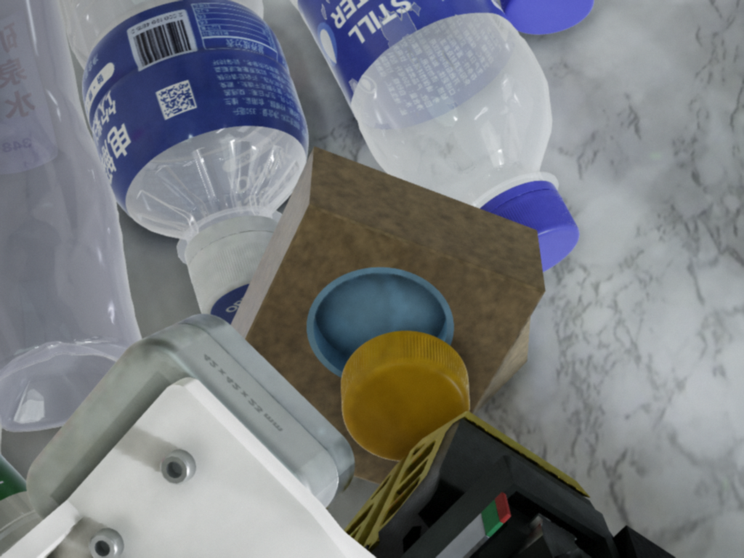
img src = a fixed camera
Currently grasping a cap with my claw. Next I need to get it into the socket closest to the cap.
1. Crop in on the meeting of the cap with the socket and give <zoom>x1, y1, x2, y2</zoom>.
<zoom>240, 220, 530, 510</zoom>
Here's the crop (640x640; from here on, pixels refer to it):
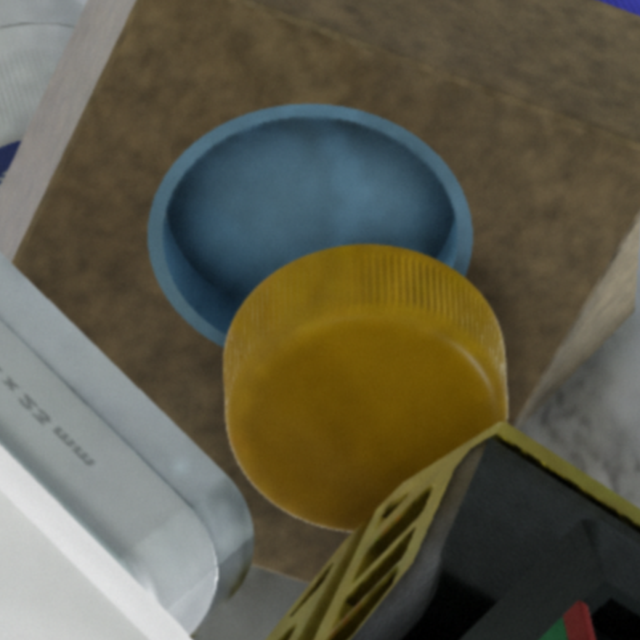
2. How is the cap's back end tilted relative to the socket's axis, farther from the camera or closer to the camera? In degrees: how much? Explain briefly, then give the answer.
If it were straight, the cap would be seen about 38° from end-on
It's seen about 35° from end-on
Its back end leans 38 - 35 = 3° closer to the camera, so its leading end points farther from the camera
=> 3° closer
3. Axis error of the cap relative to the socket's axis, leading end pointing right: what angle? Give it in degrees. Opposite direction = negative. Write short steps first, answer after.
Leading end at (364, 361)
10 mm back along its center line: (366, 415)
If it were straight, that would be at (364, 419)
The difference has a component of 2.3 px right
At about 9.52 px/mm, that's 2.3 / 9.52 = 0.2 mm
Its back end leans asin(0.2 / 10) = 1° that way, so its leading end points left
=> -1
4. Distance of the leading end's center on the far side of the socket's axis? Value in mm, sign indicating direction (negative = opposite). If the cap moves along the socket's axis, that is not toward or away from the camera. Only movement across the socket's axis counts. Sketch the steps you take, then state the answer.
Leading end at (364, 361), socket at (310, 239)
Gap along the axis ≈ 16.8 mm
Pushed straight in, it lands at (363, 269)
Its miss has a component of 29.8 px farther from the camera
Scale that way ≈ 7.31 px/mm
Offset = 29.8 / 7.31 = 4.1 mm
=> 4.1
